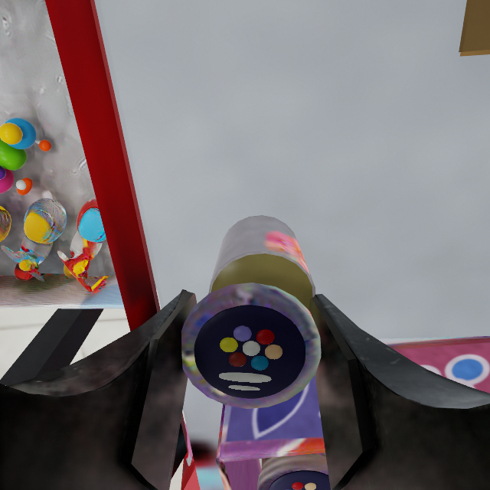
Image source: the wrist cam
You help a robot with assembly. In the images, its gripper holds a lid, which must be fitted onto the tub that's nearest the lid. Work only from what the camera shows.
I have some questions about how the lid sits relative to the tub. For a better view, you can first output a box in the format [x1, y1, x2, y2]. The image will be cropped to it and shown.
[170, 240, 360, 430]
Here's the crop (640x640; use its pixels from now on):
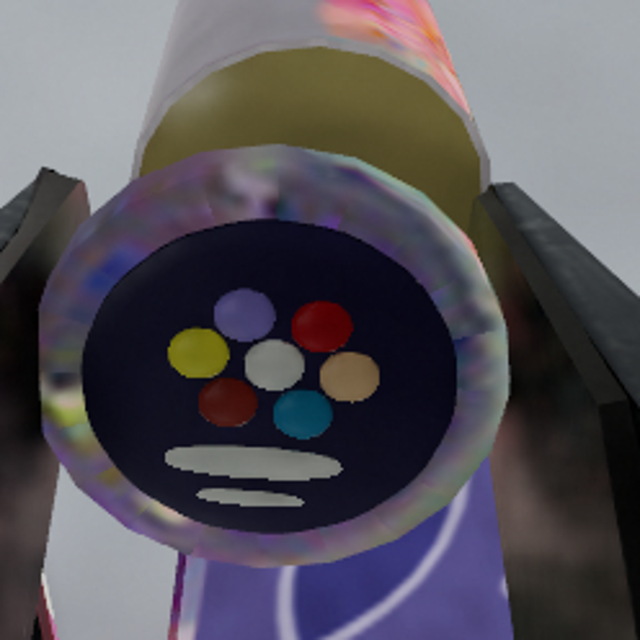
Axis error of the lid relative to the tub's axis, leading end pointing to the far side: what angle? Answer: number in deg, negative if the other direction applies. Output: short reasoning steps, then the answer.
Leading end at (269, 351)
10 mm back along its center line: (268, 415)
If it were straight, that would be at (268, 421)
The difference has a component of 6.0 px to the near side
At about 8.0 px/mm, that's 6.0 / 8.0 = 0.8 mm
Its rear end leans asin(0.8 / 10) = 5° that way, so its leading end points to the far side
=> 5
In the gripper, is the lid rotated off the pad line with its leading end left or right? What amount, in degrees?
0°
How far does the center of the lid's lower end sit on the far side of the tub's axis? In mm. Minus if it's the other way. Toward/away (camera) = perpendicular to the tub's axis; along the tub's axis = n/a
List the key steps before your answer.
Leading end at (269, 351), tub at (309, 202)
Gap along the axis ≈ 25.0 mm
Pushed straight on, it lands at (270, 214)
Its miss has a component of 12.4 px to the far side
Scale that way ≈ 6.94 px/mm
Offset = 12.4 / 6.94 = 1.8 mm
=> 1.8
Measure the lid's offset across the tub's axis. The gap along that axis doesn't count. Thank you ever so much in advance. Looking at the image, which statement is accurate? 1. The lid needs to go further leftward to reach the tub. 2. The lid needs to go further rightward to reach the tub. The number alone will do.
2
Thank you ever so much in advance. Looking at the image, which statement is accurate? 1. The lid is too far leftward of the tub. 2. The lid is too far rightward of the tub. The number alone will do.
1
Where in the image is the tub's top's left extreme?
(192, 203)
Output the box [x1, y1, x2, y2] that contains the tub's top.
[193, 100, 426, 295]
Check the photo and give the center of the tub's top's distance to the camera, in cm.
15.3 cm
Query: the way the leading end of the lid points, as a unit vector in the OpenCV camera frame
[0.02, -0.36, 0.93]
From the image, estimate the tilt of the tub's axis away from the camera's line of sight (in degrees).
34°
